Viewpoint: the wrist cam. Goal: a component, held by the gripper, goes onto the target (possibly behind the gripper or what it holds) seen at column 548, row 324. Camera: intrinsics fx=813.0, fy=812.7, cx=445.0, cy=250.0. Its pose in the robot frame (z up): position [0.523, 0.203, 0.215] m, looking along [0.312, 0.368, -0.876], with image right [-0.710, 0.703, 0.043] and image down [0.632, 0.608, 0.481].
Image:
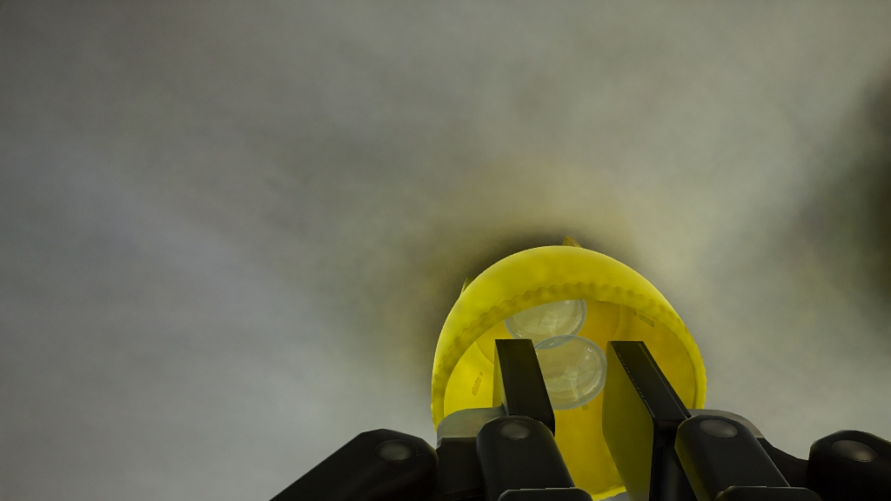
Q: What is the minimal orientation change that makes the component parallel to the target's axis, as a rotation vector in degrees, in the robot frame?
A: [6, -7, 0]

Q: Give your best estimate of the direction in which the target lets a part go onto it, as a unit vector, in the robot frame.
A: [0.00, 0.00, -1.00]

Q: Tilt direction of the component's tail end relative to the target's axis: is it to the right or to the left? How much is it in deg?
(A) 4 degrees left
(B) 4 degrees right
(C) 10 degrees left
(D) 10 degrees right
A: A

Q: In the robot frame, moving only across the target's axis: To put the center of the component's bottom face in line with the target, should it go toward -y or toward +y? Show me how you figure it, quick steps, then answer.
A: Move to the right ≈ -0.5 mm, along [-0.88, 0.48, 0.00]
Move away from the viewer ≈ 2.5 mm, along [0.48, 0.88, 0.00]
y: -0.5 × 0.48 + 2.5 × 0.88 = 2.0 mm
So: +y

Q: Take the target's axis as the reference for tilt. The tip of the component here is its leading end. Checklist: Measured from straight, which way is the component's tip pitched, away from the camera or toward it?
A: The tip is pitched 9° toward the camera.

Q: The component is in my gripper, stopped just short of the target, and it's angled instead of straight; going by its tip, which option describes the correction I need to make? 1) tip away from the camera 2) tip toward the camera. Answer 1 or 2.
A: 1

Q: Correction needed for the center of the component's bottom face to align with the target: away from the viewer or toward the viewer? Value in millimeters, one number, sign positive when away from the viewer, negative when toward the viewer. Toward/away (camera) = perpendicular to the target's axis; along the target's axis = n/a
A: 2.5

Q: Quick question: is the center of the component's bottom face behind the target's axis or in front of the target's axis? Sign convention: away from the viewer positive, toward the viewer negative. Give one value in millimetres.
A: -2.5

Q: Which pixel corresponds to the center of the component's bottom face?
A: (561, 363)

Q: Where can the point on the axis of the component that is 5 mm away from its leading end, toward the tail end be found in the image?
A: (564, 381)

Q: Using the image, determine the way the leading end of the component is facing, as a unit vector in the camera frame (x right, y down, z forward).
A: [-0.02, -0.62, 0.79]

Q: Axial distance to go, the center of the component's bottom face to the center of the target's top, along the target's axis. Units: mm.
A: 18.7 mm

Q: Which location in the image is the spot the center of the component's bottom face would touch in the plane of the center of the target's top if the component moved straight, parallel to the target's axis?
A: (547, 315)

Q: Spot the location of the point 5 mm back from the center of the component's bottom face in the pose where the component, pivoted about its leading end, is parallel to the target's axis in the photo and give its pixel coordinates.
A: (565, 378)
